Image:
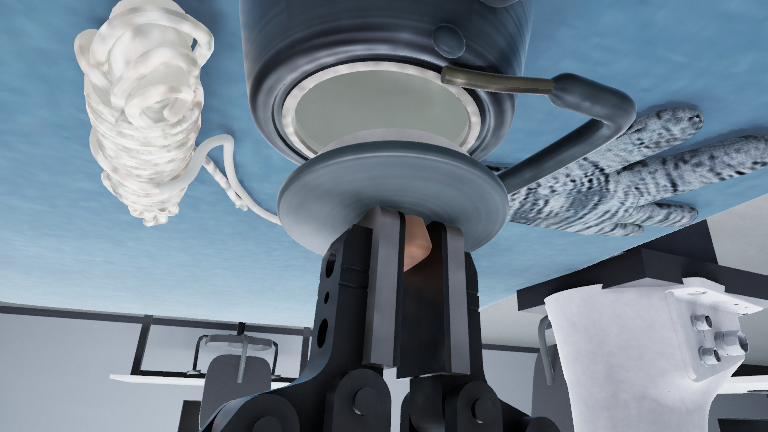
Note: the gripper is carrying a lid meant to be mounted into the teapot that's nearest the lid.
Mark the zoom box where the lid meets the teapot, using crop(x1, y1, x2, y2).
crop(150, 0, 530, 380)
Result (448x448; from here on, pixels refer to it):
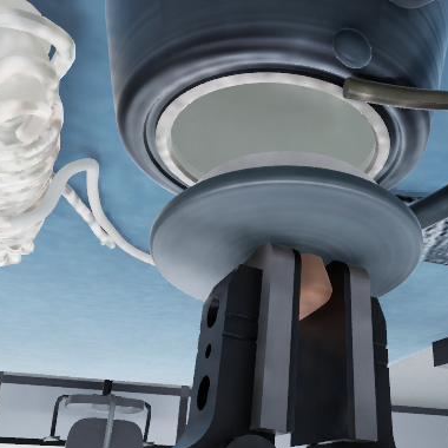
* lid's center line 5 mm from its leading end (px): x=285, y=234
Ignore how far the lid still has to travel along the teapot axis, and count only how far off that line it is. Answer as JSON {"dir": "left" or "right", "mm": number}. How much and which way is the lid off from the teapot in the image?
{"dir": "right", "mm": 3.8}
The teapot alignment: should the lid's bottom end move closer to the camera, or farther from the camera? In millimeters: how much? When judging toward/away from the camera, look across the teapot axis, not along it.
farther, 2.2 mm
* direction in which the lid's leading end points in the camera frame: [0.01, -0.86, 0.50]
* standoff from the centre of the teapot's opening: 19.0 mm
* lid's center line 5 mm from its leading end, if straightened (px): x=285, y=235
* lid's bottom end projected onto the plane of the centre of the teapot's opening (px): x=287, y=150
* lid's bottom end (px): x=285, y=216
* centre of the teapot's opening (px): x=272, y=154
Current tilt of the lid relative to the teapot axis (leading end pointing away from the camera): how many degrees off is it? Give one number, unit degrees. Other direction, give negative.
7.1
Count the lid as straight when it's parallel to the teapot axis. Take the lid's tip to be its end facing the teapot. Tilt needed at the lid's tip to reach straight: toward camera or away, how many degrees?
Toward, 7.1°
